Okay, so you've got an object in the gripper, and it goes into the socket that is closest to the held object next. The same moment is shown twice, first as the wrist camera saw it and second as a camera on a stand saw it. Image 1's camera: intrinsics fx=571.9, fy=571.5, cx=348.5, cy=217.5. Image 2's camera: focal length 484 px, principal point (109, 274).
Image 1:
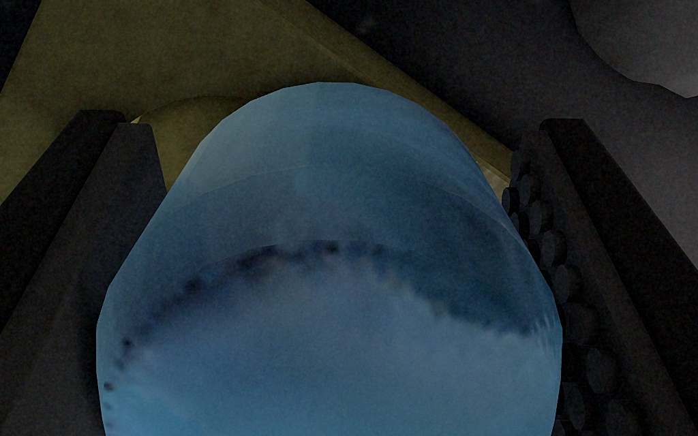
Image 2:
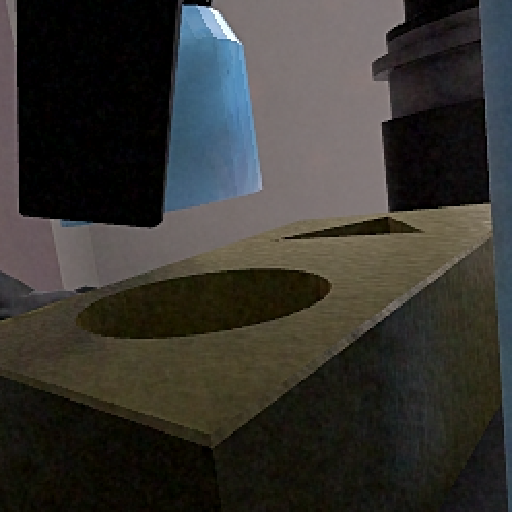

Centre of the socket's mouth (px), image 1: (229, 229)
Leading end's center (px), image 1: (333, 241)
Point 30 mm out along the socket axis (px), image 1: (182, 366)
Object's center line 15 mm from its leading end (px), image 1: (332, 314)
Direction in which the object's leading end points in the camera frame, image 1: [-0.02, -0.44, 0.90]
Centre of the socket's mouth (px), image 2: (196, 297)
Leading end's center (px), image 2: (159, 207)
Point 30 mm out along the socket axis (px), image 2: (167, 110)
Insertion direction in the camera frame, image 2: [0.18, 0.97, 0.16]
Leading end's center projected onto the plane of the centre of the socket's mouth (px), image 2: (171, 282)
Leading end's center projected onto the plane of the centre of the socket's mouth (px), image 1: (333, 191)
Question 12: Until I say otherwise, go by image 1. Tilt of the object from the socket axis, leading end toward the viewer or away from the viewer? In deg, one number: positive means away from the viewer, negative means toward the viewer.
0
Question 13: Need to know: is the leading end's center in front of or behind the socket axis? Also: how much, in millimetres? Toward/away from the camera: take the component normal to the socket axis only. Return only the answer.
9 mm in front
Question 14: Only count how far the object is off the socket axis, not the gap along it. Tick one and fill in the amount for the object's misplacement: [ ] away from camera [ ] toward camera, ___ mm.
Toward camera, 9 mm
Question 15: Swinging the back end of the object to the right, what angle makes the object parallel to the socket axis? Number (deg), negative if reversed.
+1
